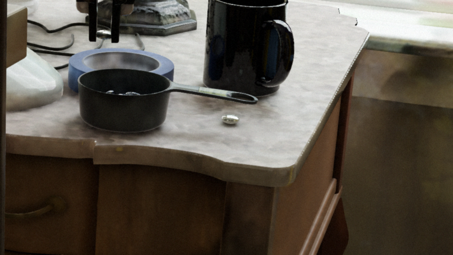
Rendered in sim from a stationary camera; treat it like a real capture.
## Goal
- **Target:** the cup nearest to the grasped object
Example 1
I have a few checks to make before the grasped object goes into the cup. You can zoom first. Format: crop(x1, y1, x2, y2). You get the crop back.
crop(0, 0, 250, 250)
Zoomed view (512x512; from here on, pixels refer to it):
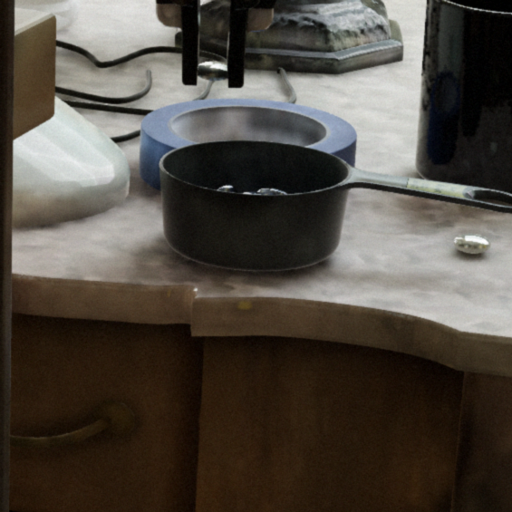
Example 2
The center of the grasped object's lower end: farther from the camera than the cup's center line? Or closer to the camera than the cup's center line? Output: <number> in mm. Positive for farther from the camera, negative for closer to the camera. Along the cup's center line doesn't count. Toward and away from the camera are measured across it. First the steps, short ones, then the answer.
Leading end at (213, 79), cup at (255, 167)
Gap along the axis ≈ 37.5 mm
Pushed straight in, it lands at (209, 158)
Its miss has a component of 5.8 px farther from the camera
Scale that way ≈ 0.63 px/mm
Offset = 5.8 / 0.63 = 9.2 mm
Answer: 9.2
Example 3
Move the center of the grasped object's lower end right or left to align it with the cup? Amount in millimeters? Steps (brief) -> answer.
Leading end at (213, 79), cup at (255, 167)
Gap along the axis ≈ 37.5 mm
Pushed straight in, it lands at (209, 158)
Its miss has a component of 46.4 px left
Scale that way ≈ 2.21 px/mm
Offset = 46.4 / 2.21 = 21.0 mm
Answer: right, 21.0 mm
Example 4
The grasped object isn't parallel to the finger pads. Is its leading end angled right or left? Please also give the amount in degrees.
left, 1 degree
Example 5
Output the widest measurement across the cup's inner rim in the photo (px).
185 px
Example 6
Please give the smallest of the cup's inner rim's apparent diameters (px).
52 px
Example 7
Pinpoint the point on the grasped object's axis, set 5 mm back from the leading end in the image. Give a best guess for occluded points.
(214, 68)
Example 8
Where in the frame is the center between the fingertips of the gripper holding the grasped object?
(213, 79)
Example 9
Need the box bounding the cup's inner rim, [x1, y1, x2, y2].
[163, 141, 348, 194]
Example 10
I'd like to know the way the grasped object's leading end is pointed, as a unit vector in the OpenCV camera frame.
[-0.07, 0.95, 0.32]
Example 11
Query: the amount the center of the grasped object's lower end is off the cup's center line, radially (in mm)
22.9 mm
